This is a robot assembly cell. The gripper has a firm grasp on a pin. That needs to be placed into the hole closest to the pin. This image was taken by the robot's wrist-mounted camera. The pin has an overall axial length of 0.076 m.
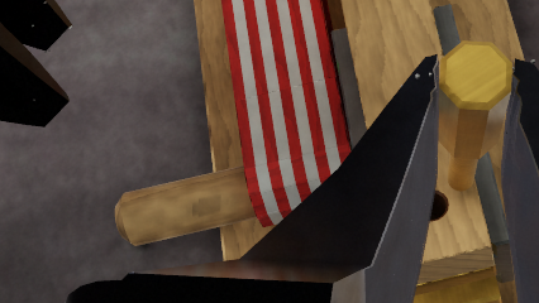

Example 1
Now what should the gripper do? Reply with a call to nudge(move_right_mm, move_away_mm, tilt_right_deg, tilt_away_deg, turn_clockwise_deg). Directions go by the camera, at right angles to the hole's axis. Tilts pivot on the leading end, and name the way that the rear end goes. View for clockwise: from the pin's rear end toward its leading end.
nudge(-7.7, -3.6, -4, 14, 0)

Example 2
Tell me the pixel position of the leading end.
[460, 179]

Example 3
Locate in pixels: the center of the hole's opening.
[431, 205]

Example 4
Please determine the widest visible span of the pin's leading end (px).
27

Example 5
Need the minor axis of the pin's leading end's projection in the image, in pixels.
26

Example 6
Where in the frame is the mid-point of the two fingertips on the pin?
[473, 83]

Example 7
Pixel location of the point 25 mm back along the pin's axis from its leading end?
[464, 152]

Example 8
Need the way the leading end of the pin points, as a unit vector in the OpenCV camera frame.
[-0.03, 0.30, 0.95]

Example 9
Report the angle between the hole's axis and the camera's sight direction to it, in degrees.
25

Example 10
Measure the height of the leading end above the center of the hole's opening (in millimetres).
2

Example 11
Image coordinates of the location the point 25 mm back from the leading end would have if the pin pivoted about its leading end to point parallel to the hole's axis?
[449, 127]

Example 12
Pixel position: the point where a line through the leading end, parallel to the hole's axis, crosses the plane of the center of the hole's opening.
[461, 183]
